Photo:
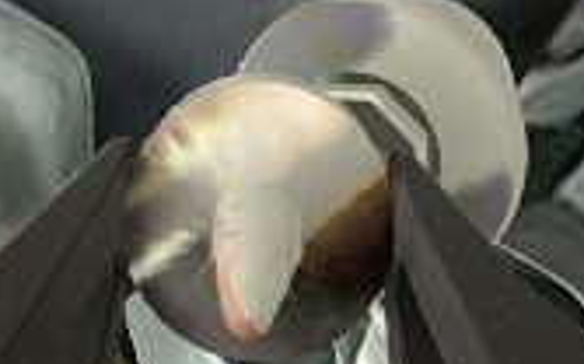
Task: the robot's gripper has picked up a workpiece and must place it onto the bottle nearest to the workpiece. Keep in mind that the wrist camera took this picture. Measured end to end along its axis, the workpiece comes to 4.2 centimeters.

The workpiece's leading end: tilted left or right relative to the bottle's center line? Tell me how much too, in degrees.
15 degrees left
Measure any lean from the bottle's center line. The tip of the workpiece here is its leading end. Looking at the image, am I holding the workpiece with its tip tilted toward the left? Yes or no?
Yes
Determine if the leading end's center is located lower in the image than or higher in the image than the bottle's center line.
higher
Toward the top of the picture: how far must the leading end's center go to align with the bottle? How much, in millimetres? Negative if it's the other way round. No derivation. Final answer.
-2
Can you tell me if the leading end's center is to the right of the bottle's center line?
no
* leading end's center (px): [260, 195]
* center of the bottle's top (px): [341, 172]
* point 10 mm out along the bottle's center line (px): [330, 186]
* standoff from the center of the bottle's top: 28 mm
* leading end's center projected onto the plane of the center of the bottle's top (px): [302, 156]
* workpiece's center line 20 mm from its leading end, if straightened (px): [214, 236]
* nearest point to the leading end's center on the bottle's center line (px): [307, 215]
